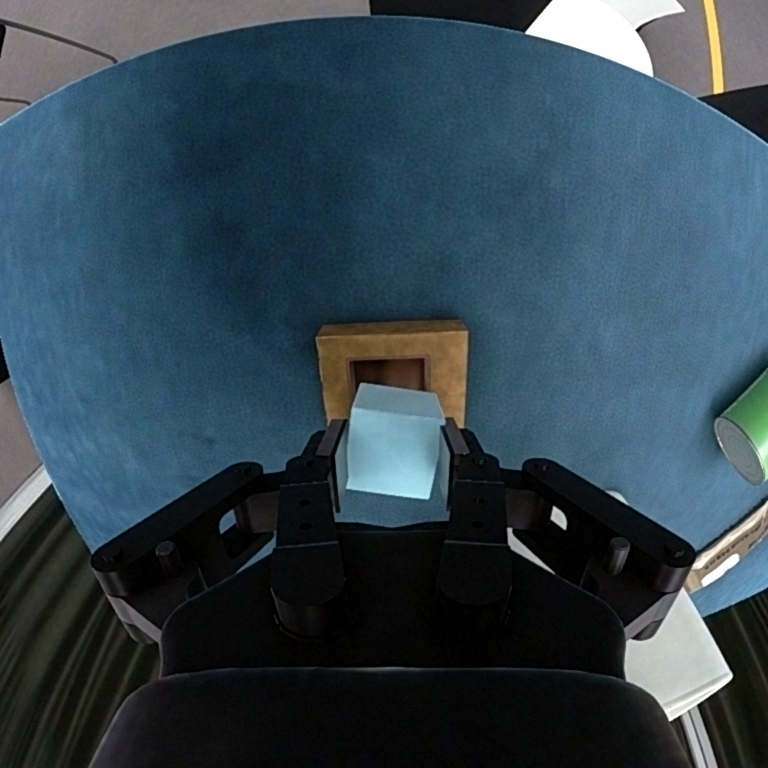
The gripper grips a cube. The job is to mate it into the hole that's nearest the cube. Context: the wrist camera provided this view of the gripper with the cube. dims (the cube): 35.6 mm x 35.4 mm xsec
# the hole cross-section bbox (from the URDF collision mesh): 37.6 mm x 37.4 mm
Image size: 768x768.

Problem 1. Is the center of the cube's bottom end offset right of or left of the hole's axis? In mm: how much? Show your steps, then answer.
Leading end at (393, 423), hole at (389, 393)
Gap along the axis ≈ 14.6 mm
Pushed straight in, it lands at (393, 408)
Its miss has a component of 3.6 px right
Scale that way ≈ 1.98 px/mm
Offset = 3.6 / 1.98 = 1.8 mm
Final answer: 1.8 mm right
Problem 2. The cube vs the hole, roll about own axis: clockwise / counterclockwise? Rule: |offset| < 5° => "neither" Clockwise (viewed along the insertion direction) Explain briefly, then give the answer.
Across its leading end, its midline runs from (356, 417) to (429, 428)
Matched to the hole, that would run from (355, 424) to (430, 421)
So it's rolled about 11° clockwise
Final answer: clockwise
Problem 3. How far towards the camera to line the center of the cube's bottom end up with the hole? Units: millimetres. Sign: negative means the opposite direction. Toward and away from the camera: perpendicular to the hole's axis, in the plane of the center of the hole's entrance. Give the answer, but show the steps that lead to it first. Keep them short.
Leading end at (393, 423), hole at (389, 393)
Gap along the axis ≈ 14.6 mm
Pushed straight in, it lands at (393, 408)
Its miss has a component of 14.1 px farther from the camera
Scale that way ≈ 1.74 px/mm
Offset = 14.1 / 1.74 = 8.1 mm
Final answer: +8.1
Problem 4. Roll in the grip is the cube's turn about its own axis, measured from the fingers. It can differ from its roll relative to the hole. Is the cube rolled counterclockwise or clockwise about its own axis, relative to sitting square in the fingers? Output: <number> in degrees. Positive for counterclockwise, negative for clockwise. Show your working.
Across its leading end, its midline runs from (356, 417) to (429, 428)
Square in the fingers, that would run from (355, 423) to (430, 422)
So it's rolled about 9° clockwise
Final answer: -9
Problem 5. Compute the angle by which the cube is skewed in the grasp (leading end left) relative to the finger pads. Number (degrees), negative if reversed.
-1
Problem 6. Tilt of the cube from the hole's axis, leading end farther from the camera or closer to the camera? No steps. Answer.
farther
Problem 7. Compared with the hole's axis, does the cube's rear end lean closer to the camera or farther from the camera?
closer
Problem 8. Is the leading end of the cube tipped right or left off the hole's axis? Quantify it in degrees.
1° right
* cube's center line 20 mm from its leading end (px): (392, 439)
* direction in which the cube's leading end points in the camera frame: [0.03, -0.26, 0.97]
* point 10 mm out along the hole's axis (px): (389, 403)
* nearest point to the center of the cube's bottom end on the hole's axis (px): (389, 408)
